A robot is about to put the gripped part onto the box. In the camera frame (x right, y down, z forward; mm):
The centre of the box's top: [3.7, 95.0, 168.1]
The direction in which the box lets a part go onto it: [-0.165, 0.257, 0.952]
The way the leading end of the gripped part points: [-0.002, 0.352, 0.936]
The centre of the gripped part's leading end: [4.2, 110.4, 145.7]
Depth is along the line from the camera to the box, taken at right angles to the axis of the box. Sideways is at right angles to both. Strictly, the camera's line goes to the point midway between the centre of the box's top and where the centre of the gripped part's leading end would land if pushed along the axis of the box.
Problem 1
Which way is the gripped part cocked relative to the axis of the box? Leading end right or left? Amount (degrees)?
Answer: Right, 5°

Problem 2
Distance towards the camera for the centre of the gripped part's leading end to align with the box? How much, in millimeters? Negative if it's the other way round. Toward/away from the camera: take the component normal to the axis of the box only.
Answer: 16.8

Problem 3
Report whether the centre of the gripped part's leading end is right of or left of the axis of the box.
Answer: Left

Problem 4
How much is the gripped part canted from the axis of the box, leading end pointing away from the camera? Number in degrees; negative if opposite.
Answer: 10
